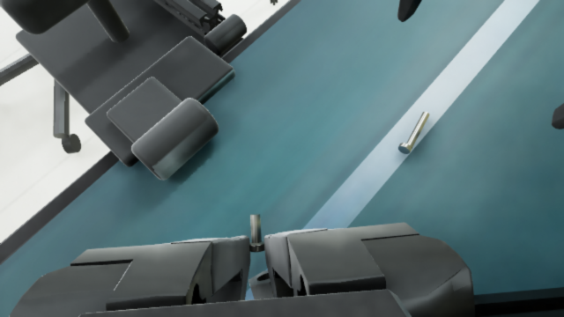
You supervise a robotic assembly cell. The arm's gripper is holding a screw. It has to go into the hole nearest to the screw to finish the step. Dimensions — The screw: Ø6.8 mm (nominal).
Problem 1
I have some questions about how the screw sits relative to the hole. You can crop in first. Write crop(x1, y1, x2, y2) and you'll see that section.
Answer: crop(210, 190, 330, 310)
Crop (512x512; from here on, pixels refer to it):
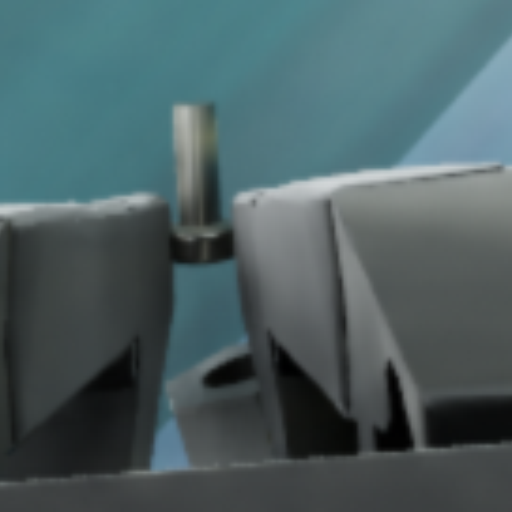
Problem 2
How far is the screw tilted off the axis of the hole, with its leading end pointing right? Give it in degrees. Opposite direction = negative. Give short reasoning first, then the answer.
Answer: Leading end at (203, 257)
10 mm back along its center line: (197, 149)
If it were straight, that would be at (170, 154)
The difference has a component of 27.1 px right
At about 10.91 px/mm, that's 27.1 / 10.91 = 2.5 mm
Its rear end leans asin(2.5 / 10) = 14° that way, so its leading end points left
=> -14
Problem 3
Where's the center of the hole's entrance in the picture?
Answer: (241, 368)
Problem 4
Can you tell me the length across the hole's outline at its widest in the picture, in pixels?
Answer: 83 px
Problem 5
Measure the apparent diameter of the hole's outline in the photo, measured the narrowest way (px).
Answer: 25 px
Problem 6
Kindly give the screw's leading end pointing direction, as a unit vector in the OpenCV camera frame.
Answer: [0.05, 1.00, 0.00]
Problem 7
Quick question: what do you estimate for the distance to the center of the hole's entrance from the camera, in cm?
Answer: 15.3 cm
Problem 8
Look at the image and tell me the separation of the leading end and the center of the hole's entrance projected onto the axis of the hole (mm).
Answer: 10.9 mm
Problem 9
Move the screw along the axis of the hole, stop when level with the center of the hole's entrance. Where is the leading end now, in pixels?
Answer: (239, 368)
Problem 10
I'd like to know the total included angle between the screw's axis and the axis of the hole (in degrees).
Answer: 14°
